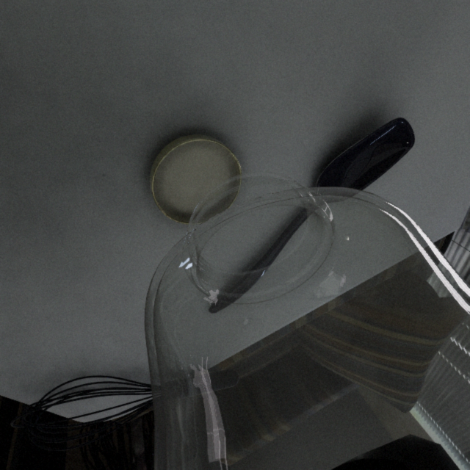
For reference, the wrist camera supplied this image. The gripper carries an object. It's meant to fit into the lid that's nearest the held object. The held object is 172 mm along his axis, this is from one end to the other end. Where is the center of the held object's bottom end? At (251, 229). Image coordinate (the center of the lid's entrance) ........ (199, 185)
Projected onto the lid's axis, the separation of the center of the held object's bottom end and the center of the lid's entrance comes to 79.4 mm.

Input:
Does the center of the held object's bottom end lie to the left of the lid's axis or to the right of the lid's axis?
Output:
Right

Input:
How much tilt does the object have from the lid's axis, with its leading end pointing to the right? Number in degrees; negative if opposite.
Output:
11

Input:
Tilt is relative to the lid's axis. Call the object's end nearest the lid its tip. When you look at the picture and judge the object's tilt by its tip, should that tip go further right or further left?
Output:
The tip should go further left.

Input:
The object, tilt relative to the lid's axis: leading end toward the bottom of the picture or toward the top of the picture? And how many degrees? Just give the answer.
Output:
1 degree up

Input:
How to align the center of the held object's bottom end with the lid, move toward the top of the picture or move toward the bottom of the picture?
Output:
Down

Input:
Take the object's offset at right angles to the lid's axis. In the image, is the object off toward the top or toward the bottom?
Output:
Top

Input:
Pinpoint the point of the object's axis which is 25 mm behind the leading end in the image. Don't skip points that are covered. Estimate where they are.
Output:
(267, 268)

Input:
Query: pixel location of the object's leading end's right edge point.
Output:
(310, 222)

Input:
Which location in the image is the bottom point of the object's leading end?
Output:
(249, 274)

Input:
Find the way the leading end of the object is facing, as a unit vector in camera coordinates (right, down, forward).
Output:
[-0.20, -0.61, 0.77]

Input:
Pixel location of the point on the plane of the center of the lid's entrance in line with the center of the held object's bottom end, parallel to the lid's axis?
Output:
(202, 165)

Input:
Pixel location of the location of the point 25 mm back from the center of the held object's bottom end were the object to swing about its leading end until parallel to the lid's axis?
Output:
(278, 265)
